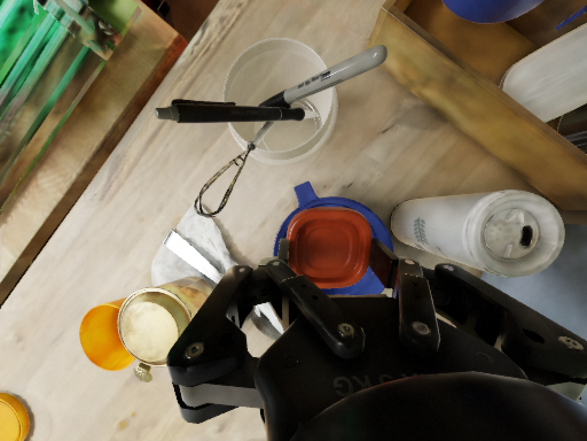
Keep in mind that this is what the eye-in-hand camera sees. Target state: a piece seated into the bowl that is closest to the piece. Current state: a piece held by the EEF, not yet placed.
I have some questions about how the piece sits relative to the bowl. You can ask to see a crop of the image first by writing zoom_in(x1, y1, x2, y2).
zoom_in(220, 110, 450, 340)
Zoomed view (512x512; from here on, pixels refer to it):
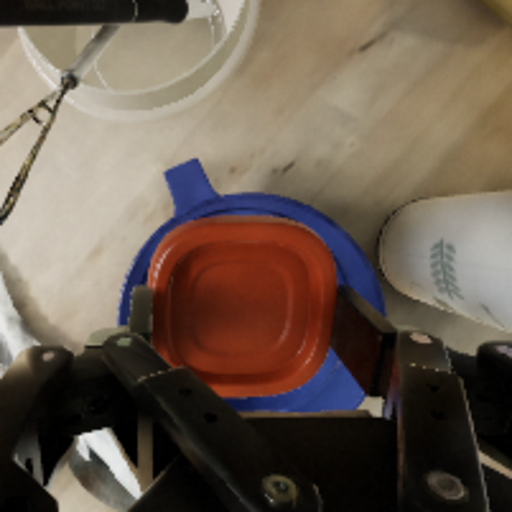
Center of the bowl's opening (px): x=248, y=327
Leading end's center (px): x=238, y=305
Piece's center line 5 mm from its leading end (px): x=241, y=311
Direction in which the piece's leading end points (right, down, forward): [-0.02, -0.26, 0.97]
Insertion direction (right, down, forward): [0.08, -0.06, 0.99]
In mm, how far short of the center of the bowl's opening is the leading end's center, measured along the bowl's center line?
Can't tell exactly from nearly end-on: roughly 8 to 28 mm. A side view would settle it.
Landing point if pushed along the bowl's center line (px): x=236, y=300
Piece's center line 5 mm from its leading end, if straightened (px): x=239, y=308
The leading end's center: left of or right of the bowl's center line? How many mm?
Left, 5 mm
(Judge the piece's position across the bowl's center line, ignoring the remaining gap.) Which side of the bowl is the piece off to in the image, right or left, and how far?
Left, 5 mm
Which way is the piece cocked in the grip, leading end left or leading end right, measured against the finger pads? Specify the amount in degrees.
0°
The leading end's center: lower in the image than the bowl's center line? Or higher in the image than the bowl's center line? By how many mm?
Higher, 11 mm
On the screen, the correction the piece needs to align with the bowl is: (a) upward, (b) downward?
(b) downward
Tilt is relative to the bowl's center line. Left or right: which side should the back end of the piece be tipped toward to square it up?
Left
